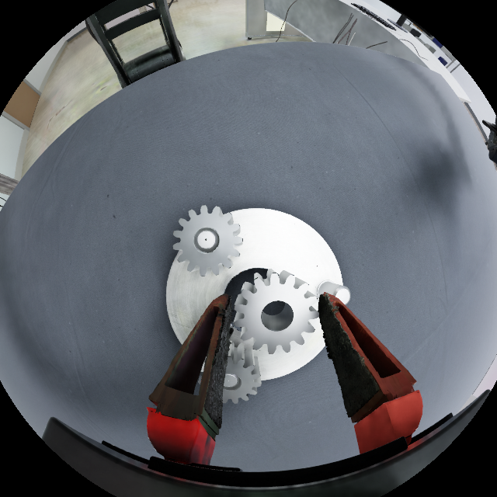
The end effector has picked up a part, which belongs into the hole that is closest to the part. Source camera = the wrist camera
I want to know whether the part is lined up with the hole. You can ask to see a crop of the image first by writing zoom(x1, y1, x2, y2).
zoom(160, 180, 330, 350)
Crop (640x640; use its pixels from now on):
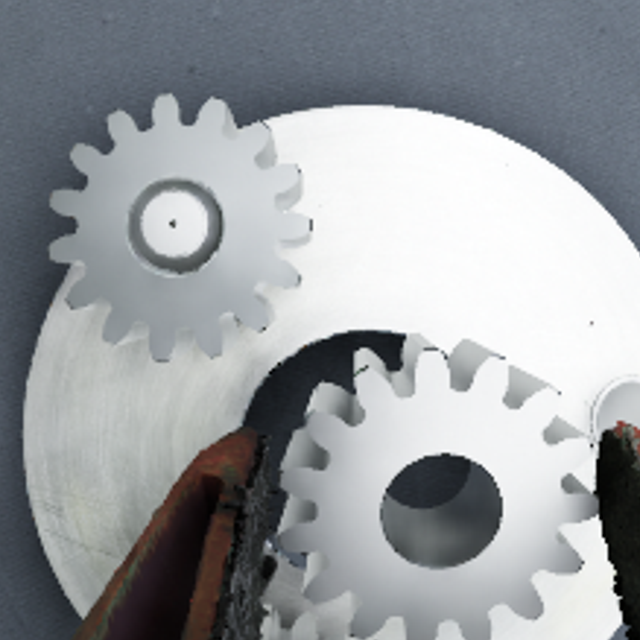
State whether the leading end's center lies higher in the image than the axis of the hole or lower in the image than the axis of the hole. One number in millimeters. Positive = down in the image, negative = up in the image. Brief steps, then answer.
Leading end at [423, 463], hole at [368, 462]
Gap along the axis ≈ 23.4 mm
Pushed straight in, it lands at [404, 435]
Its miss has a component of 25.9 px up in the image
Scale that way ≈ 5.06 px/mm
Offset = 25.9 / 5.06 = 5.1 mm
So: -5.1
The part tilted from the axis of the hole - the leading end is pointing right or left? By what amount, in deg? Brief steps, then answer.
Leading end at [423, 463]
20 mm back along its center line: [437, 500]
If it were straight, that would be at [447, 498]
The difference has a component of 9.8 px left
At about 7.38 px/mm, that's 9.8 / 7.38 = 1.3 mm
Its tail end leans asin(1.3 / 20) = 4° that way, so its leading end points right
So: 4° right
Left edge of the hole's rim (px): [235, 462]
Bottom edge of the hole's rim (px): [367, 583]
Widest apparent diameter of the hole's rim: 262 px
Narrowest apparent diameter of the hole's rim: 249 px
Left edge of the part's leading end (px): [290, 463]
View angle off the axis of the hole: 14°
